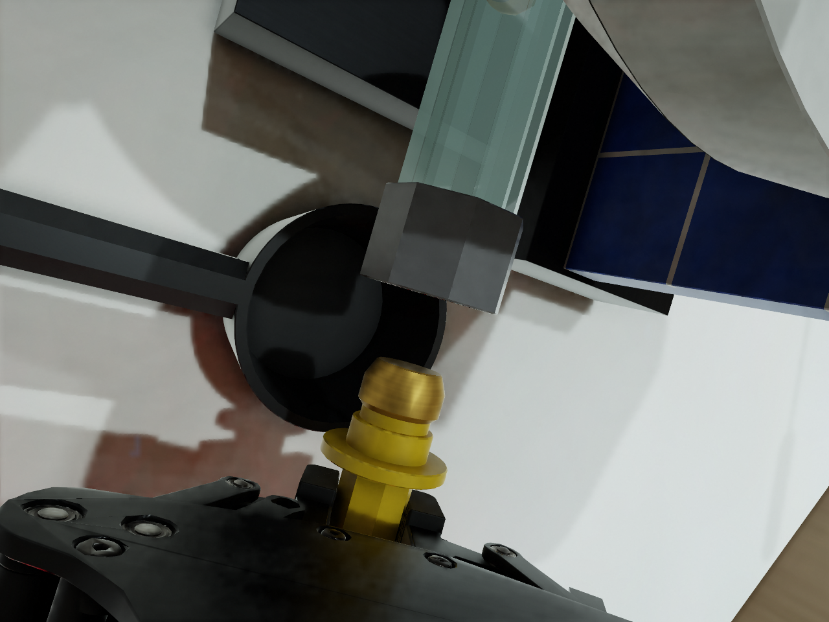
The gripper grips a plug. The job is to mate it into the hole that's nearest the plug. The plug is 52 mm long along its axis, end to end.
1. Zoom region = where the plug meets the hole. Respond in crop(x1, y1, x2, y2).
crop(180, 150, 600, 570)
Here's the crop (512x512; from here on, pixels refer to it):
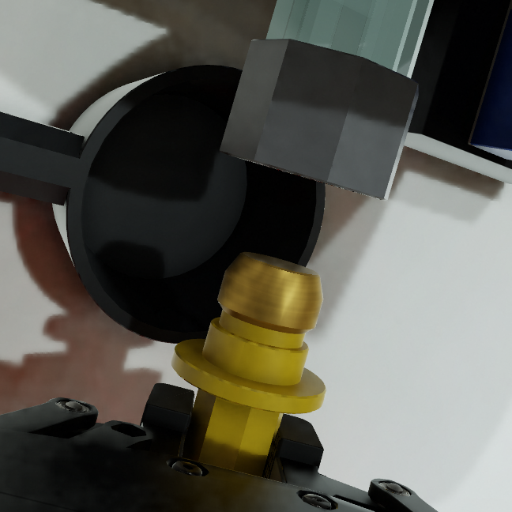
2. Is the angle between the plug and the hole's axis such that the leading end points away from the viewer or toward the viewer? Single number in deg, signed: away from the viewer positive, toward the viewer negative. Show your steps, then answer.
If it were straight, the plug would be seen about 97° from end-on
It's seen about 96° from end-on
Its tail end leans 97 - 96 = 1° toward the viewer, so its leading end points away from the viewer
=> 1
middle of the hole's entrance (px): (304, 177)
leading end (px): (280, 263)
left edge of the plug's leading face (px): (237, 250)
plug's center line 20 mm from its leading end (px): (249, 370)
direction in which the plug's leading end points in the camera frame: [0.27, -0.96, -0.01]
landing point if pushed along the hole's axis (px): (305, 177)
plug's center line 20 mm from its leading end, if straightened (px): (249, 369)
